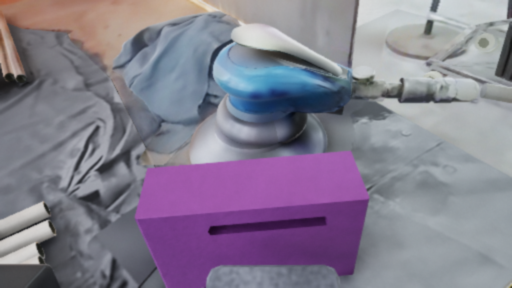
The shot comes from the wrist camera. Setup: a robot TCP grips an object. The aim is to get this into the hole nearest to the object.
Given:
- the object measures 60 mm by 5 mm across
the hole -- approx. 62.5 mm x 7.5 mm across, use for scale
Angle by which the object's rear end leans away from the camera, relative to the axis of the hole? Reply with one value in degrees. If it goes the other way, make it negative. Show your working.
If it were straight, the object would be seen about 59° from end-on
It's seen about 70° from end-on
Its rear end leans 70 - 59 = 11° further from the camera, so its leading end points nearer to the camera
Final answer: 11
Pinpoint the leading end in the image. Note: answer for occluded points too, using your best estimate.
(272, 264)
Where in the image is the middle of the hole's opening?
(268, 225)
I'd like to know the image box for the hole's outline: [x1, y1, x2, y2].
[206, 216, 329, 235]
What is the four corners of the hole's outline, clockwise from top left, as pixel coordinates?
(206, 226), (329, 216), (328, 225), (208, 235)
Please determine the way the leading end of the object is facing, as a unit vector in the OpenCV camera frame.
[0.01, -0.77, 0.63]
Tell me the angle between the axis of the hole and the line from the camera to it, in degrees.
53°
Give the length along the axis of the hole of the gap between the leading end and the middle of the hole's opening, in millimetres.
22.2 mm
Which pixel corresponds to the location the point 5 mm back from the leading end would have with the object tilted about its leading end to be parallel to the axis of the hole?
(273, 274)
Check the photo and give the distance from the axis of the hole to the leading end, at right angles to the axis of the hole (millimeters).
0.1 mm
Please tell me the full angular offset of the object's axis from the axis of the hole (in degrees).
11°
